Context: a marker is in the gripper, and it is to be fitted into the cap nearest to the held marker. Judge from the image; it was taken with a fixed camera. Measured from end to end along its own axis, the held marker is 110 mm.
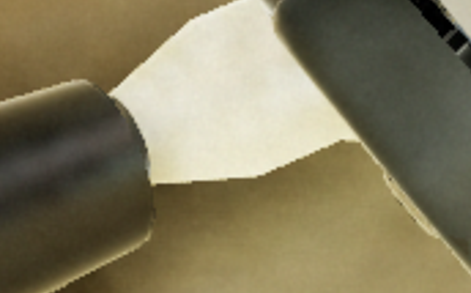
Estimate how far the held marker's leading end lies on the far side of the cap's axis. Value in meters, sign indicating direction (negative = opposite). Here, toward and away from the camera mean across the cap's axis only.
-0.0015

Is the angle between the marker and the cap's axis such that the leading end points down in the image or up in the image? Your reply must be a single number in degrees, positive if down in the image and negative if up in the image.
1

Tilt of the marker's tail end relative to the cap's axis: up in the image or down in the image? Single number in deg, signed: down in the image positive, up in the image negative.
-1
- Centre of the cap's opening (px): (107, 163)
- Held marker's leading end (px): (125, 140)
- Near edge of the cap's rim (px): (136, 151)
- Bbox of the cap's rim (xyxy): [66, 82, 149, 242]
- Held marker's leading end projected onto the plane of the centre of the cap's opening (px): (108, 147)
